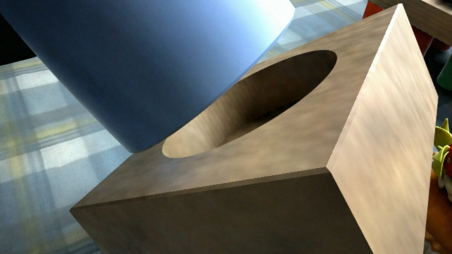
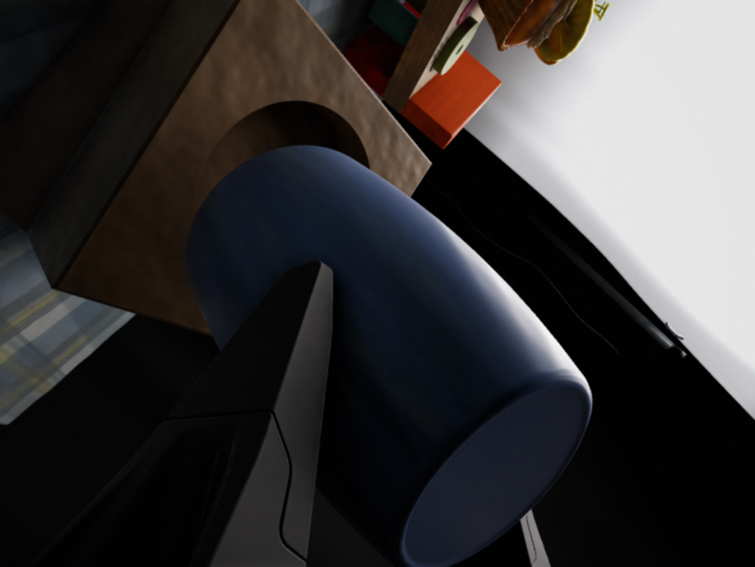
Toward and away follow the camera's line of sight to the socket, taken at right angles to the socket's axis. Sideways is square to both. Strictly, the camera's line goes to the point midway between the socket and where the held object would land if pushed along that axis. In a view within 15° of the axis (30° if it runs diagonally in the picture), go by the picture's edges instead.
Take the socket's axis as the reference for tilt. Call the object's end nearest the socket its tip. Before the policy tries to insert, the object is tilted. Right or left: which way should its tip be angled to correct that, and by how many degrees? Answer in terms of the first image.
Left, 10.0 degrees
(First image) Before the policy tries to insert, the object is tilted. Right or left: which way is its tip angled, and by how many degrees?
Right, 10.0 degrees
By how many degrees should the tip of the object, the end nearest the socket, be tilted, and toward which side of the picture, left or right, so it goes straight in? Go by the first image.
10.0° to the left
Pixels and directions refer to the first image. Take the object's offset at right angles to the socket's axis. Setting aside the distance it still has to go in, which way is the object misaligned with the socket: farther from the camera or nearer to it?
Nearer
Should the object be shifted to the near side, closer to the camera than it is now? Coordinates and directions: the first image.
No
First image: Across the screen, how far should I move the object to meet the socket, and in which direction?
7.9 mm to the right
